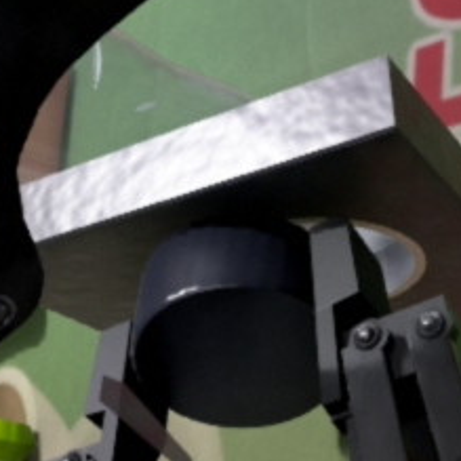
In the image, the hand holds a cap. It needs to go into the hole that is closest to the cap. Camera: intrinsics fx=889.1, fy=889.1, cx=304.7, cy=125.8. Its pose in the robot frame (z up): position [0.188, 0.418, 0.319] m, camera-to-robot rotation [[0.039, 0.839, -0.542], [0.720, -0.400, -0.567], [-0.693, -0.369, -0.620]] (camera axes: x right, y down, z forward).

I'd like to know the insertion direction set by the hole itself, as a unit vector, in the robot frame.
[-1.00, 0.00, 0.00]
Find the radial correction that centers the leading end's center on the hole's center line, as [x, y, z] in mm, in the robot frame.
[0.0, 1.8, -16.5]
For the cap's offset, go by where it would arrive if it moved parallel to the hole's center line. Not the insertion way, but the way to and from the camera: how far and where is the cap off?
10 mm too close to the camera
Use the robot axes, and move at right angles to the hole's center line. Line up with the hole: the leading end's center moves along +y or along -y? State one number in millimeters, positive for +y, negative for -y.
2
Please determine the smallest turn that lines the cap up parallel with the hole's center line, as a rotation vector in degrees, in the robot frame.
[0, 17, -15]
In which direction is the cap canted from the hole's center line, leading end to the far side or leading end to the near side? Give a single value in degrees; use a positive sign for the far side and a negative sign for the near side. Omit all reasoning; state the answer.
22.2
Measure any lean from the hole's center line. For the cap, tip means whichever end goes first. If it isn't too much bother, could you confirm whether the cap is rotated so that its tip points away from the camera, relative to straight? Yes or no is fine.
Yes
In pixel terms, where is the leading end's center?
(244, 290)
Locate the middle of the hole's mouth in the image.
(307, 272)
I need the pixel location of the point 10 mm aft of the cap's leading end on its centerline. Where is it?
(242, 329)
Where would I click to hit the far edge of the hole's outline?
(305, 311)
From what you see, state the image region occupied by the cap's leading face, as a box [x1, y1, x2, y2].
[142, 213, 346, 359]
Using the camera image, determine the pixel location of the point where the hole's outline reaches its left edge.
(199, 275)
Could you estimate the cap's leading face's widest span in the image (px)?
205
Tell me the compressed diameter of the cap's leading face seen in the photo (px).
146
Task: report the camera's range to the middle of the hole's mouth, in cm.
19.1 cm
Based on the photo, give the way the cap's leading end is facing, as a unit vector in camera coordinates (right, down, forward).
[-0.02, -0.57, 0.82]
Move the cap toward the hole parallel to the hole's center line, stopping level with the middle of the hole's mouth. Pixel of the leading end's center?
(244, 252)
